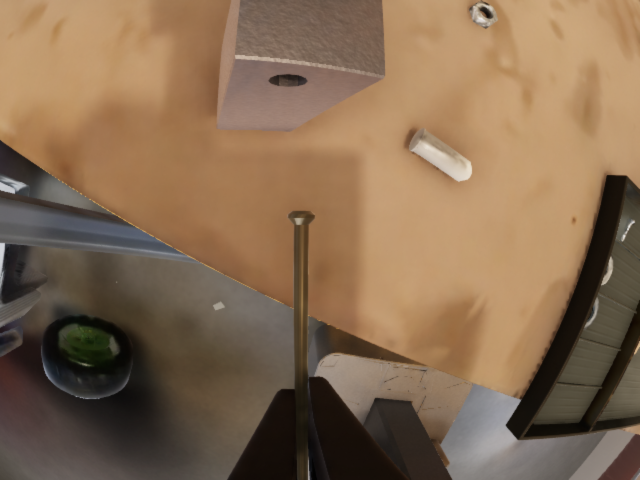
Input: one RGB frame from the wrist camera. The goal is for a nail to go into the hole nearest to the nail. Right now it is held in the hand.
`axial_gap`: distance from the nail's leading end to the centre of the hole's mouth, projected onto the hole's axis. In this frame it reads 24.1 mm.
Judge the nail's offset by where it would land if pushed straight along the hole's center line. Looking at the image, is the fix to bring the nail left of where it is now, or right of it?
The fix is to bring it left.
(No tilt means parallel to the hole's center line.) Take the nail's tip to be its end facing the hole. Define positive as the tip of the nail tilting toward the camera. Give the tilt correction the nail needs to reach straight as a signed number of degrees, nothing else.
6
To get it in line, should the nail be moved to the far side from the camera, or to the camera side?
To the far side from the camera, 3.6 mm.
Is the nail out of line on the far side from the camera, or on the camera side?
On the camera side, 3.6 mm.
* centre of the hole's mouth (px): (288, 80)
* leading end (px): (301, 211)
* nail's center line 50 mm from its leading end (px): (302, 454)
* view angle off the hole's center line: 71°
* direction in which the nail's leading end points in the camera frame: [0.01, -1.00, -0.05]
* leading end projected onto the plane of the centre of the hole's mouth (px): (303, 74)
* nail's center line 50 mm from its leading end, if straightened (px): (302, 438)
